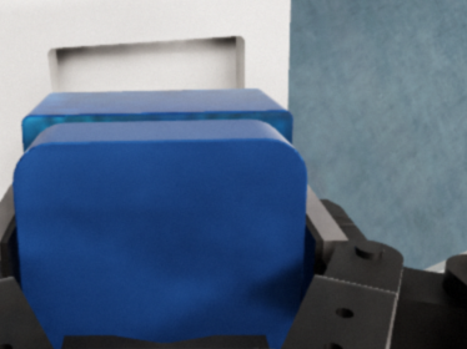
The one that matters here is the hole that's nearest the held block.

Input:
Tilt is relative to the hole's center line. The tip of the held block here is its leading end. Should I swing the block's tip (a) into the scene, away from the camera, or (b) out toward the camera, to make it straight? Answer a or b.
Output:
b

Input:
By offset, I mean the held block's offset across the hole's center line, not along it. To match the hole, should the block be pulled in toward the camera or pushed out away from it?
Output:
Pulled in

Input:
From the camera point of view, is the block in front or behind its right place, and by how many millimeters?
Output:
Behind, 9 mm

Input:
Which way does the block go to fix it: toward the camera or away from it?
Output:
Toward the camera, 9 mm.

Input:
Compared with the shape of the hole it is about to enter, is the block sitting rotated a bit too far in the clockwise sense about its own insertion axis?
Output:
Yes

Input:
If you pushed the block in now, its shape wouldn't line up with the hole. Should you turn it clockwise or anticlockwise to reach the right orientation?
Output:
Turn it anticlockwise.
